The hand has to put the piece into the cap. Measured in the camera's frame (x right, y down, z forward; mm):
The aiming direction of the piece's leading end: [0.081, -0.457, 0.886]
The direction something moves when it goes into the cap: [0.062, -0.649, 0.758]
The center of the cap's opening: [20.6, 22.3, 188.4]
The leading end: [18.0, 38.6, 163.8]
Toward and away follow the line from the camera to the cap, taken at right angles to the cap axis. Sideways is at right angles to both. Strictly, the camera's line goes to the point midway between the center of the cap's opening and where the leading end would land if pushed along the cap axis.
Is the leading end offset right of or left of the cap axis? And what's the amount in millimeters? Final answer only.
0 mm

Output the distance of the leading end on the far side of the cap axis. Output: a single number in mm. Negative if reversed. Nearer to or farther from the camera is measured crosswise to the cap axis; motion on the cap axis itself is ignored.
-4

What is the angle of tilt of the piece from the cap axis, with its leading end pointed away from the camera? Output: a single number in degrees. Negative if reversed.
+13

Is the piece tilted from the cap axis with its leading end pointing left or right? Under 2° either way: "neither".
neither
